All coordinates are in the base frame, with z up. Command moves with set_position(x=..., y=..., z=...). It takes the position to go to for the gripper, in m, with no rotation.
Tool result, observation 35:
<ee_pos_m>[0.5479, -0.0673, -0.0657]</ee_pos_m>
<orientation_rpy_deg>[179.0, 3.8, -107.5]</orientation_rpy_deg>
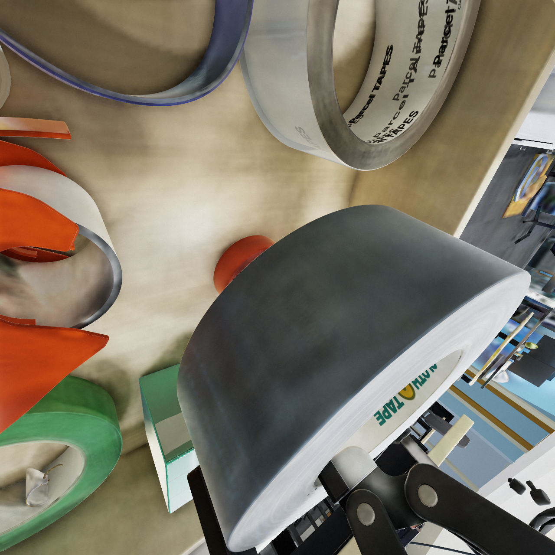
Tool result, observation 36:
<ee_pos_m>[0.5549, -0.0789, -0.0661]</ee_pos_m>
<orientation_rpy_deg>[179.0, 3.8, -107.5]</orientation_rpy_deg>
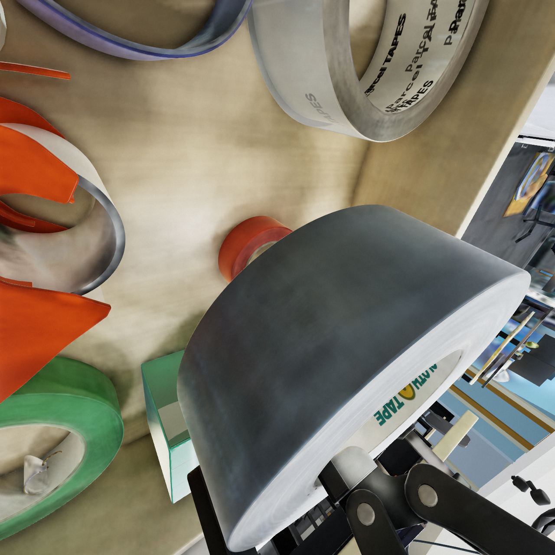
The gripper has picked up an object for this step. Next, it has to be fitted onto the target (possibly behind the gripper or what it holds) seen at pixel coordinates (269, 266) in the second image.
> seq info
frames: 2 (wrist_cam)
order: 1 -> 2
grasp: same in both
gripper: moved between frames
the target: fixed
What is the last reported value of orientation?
[179.0, 3.8, -107.5]
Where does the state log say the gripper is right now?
[0.5549, -0.0789, -0.0661]
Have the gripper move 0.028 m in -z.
set_position(x=0.5549, y=-0.0789, z=-0.0941)
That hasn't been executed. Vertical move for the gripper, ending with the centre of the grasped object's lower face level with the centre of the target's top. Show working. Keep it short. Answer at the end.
Now at [0.5549, -0.0789, -0.0661]
Move by [0.0000, 0.0000, -0.0559]
x: 0.5549 + 0.0000 = 0.5549
y: -0.0789 + 0.0000 = -0.0789
z: -0.0661 - 0.0559 = -0.1220
Answer: set_position(x=0.5549, y=-0.0789, z=-0.1220)
